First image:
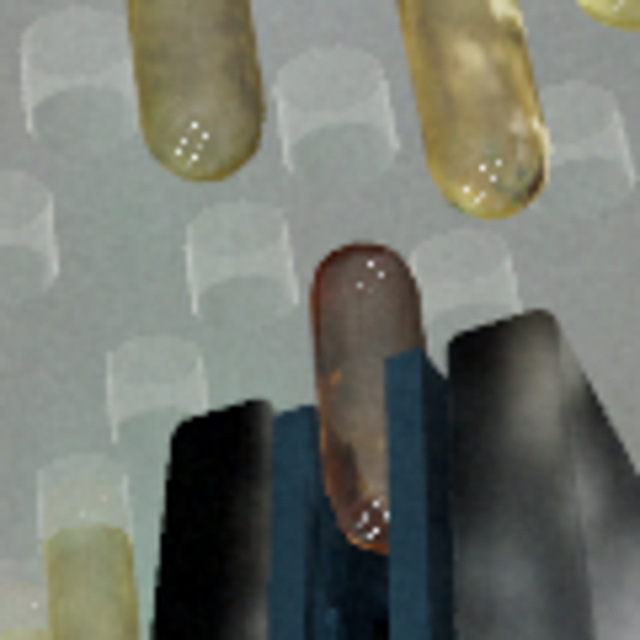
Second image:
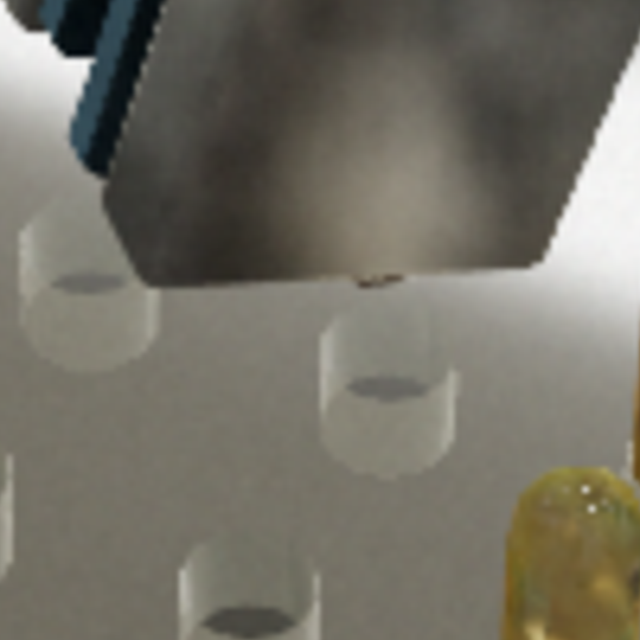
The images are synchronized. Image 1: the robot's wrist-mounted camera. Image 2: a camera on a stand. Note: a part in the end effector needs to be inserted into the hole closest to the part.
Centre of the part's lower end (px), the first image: [359, 254]
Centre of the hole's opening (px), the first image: [341, 155]
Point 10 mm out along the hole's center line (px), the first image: [366, 303]
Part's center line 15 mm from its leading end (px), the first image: [382, 470]
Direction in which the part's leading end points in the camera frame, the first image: [-0.04, -0.71, 0.70]
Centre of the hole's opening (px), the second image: [389, 349]
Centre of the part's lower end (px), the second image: [359, 268]
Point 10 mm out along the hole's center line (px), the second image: [394, 203]
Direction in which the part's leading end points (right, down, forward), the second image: [-0.18, 0.65, 0.74]
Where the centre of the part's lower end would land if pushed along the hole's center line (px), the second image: [356, 352]
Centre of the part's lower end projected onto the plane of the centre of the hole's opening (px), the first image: [345, 170]

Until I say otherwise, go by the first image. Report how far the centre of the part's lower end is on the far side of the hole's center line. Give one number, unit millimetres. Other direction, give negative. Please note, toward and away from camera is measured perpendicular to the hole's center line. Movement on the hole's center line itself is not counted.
2

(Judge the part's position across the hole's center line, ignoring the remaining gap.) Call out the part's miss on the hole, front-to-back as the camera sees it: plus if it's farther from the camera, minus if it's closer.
+2 mm

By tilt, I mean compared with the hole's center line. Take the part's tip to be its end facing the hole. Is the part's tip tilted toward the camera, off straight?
No.

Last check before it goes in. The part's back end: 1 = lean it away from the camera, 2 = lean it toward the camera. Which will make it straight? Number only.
1

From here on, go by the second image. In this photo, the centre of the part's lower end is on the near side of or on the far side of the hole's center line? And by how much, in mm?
0 mm

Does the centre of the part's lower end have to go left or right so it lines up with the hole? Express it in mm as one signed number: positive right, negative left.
2

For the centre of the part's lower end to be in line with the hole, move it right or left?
Right

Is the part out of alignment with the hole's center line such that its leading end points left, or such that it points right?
Left

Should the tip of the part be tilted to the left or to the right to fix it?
The tip should be tilted to the right.
